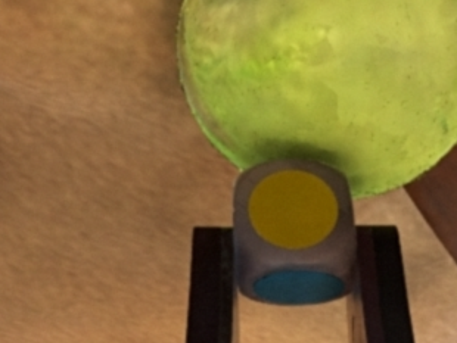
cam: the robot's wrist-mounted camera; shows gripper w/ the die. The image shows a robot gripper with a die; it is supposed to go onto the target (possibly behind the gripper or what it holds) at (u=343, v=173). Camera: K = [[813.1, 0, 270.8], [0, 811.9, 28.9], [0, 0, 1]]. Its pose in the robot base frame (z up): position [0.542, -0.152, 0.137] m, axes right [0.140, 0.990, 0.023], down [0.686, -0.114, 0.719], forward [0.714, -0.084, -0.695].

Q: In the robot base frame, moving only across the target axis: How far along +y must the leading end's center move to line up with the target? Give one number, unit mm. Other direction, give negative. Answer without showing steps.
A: +9.7
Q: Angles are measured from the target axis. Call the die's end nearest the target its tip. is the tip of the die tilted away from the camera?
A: no
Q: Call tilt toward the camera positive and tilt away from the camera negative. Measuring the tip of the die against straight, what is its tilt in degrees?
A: +4.7°
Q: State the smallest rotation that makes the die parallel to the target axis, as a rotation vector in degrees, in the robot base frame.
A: [-1, -5, 0]
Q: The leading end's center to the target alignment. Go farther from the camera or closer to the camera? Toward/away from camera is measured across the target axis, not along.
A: Farther
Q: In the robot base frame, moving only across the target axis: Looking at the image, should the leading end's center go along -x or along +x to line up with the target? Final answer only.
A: +x
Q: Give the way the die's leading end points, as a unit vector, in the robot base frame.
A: [-0.08, 0.01, -1.00]
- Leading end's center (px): (290, 183)
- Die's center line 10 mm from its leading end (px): (292, 235)
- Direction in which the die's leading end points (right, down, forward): [-0.02, -0.77, 0.63]
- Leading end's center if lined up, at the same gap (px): (345, 186)
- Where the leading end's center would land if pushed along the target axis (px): (289, 170)
